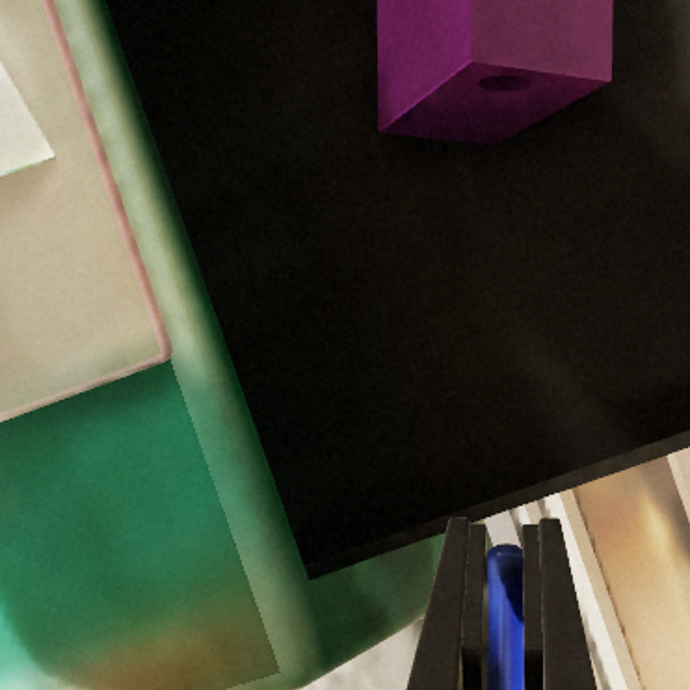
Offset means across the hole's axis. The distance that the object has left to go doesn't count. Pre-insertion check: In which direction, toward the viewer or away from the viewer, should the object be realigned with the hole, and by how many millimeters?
Away from the viewer, 3.1 mm

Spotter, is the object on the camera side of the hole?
Yes
